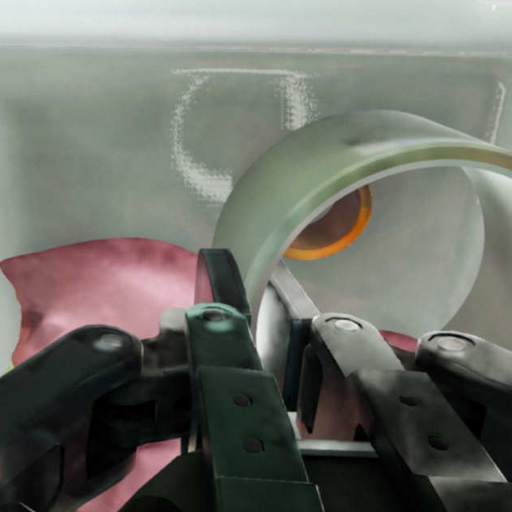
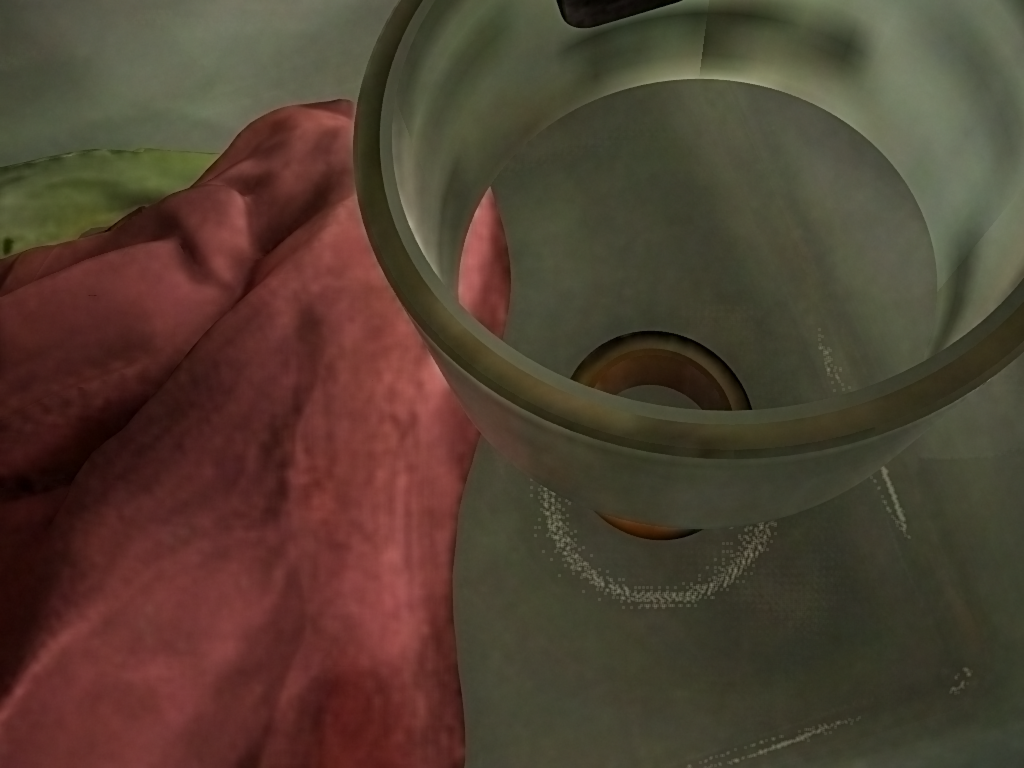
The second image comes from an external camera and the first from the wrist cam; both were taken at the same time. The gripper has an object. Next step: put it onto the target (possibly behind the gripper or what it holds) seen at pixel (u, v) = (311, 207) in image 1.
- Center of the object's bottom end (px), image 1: [353, 256]
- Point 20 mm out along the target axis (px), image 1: [327, 224]
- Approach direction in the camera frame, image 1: [0.03, -0.34, 0.94]
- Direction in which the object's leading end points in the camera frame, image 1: [0.03, -0.33, 0.94]
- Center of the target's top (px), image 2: [657, 423]
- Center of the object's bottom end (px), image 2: [689, 271]
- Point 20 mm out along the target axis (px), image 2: [660, 398]
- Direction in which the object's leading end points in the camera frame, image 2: [0.12, 0.32, 0.94]
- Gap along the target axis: 65.5 mm
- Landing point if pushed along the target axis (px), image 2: [672, 391]
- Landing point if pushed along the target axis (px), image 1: [297, 193]
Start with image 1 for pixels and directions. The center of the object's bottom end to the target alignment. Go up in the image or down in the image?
Down
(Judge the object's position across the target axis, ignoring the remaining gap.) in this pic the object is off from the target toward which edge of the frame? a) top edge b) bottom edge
a
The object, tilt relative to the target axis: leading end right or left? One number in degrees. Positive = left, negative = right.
0
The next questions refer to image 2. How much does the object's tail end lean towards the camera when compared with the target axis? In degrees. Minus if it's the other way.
0
